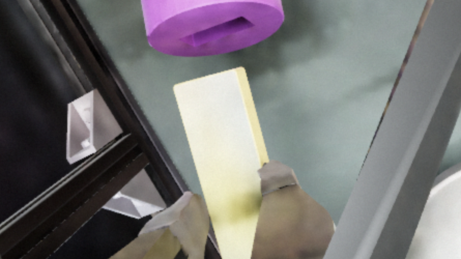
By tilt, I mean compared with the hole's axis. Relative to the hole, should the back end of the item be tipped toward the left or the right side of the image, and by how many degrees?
Toward the left side, 5 degrees
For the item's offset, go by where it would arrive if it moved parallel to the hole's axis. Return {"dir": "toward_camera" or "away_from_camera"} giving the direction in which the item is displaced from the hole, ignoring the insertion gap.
{"dir": "toward_camera"}
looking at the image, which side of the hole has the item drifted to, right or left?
left
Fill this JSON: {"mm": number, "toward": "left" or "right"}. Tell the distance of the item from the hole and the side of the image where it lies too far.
{"mm": 6.1, "toward": "left"}
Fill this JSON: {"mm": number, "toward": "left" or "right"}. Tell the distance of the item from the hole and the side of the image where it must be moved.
{"mm": 6.1, "toward": "right"}
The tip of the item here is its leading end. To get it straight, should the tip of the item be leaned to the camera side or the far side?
Lean it 17° to the far side.
